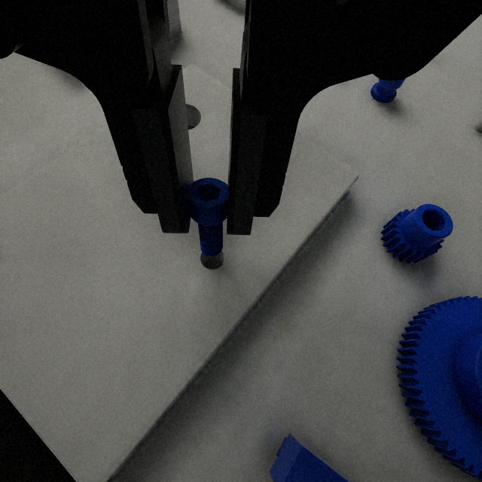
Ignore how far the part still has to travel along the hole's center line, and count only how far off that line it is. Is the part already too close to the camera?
No
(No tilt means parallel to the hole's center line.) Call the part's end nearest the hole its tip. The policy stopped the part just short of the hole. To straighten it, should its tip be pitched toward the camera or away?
Its tip should be pitched away from the camera.
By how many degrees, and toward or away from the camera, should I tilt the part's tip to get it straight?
13 degrees, away from the camera.
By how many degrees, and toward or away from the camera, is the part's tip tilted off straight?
13 degrees, toward the camera.
